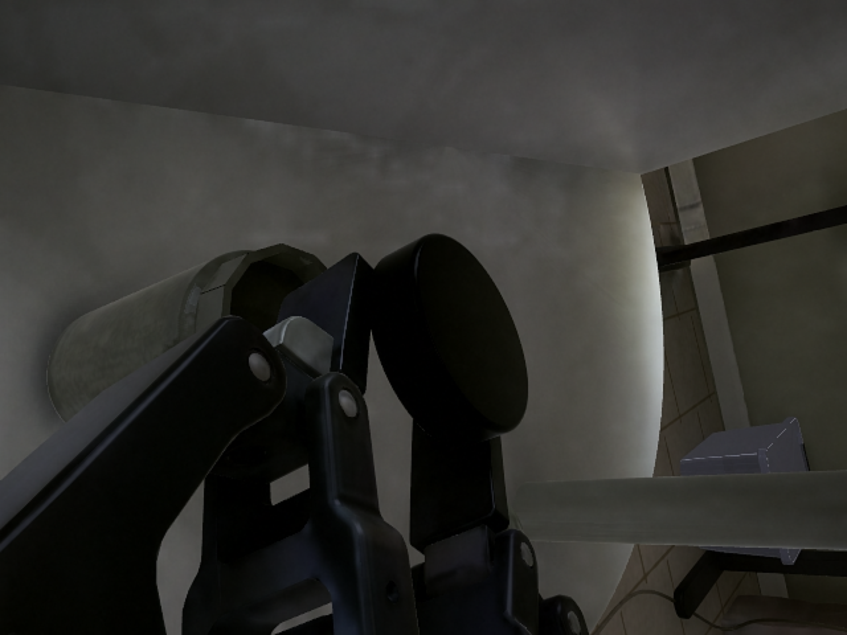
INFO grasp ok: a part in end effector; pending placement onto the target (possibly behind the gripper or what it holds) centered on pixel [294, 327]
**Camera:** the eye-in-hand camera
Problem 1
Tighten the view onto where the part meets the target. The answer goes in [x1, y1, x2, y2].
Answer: [90, 110, 570, 590]
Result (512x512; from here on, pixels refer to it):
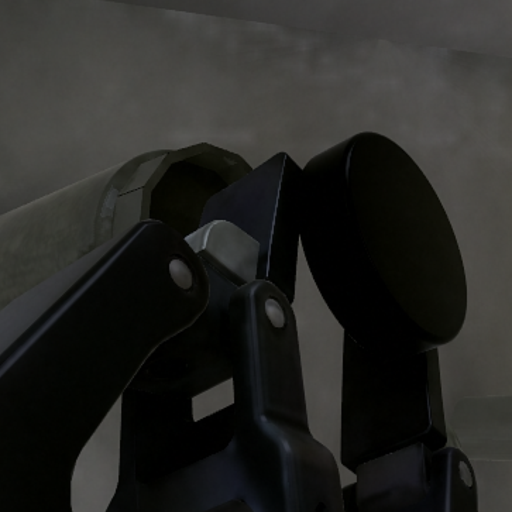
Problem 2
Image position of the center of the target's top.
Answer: (218, 232)
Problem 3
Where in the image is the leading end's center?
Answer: (364, 254)
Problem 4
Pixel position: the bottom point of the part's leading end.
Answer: (406, 357)
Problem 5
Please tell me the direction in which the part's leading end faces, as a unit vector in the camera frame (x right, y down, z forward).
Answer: [-0.81, 0.37, 0.46]
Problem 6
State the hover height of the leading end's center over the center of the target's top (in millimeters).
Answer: 28 mm
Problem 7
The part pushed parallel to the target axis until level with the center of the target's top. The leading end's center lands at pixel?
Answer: (273, 272)
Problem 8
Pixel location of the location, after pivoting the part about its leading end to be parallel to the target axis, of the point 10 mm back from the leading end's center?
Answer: (403, 246)
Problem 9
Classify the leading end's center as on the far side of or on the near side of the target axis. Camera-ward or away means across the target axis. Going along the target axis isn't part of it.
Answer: Far side
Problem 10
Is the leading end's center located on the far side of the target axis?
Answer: Yes
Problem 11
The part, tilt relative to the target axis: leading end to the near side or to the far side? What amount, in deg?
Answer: Near side, 12°
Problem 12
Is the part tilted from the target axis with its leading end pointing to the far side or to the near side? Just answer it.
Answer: Near side
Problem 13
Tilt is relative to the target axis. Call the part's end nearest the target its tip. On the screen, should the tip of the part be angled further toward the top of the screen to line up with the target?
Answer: Yes
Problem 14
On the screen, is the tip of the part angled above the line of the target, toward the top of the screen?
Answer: No
